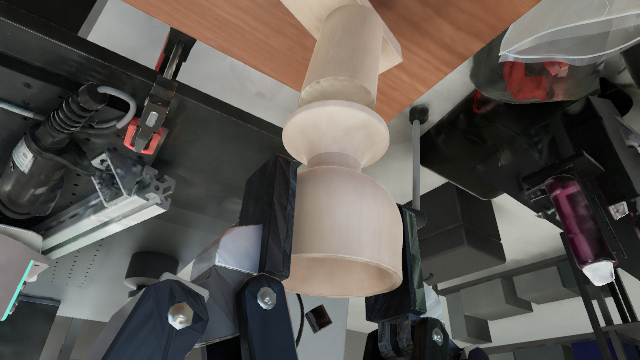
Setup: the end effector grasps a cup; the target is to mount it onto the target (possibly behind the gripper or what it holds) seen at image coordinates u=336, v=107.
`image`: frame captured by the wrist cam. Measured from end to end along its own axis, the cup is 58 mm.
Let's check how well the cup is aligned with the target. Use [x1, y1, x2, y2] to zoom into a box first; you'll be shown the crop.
[150, 0, 450, 300]
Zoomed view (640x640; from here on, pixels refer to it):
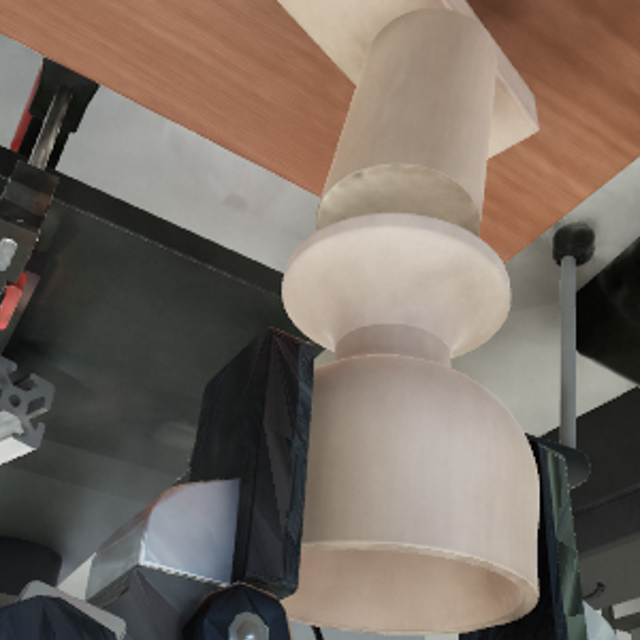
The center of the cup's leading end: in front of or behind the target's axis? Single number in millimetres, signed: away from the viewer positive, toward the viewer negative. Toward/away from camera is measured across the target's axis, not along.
2.2
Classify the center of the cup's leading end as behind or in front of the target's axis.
Behind
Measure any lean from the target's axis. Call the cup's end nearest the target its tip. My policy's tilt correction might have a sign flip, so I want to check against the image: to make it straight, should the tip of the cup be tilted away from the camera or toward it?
The tip should be tilted away from the camera.
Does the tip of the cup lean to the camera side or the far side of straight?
It leans to the camera side, by 3°.
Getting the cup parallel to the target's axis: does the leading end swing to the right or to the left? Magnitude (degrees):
2 degrees left
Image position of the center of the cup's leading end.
x=396, y=286
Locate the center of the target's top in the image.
x=397, y=229
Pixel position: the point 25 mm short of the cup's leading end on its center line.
x=389, y=405
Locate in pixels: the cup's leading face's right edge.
x=509, y=290
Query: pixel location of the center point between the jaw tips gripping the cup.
x=394, y=408
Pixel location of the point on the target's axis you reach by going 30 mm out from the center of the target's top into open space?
x=396, y=359
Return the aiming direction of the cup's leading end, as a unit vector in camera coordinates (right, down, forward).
[0.06, -0.86, 0.50]
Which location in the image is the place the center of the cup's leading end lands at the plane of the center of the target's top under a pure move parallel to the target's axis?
x=396, y=237
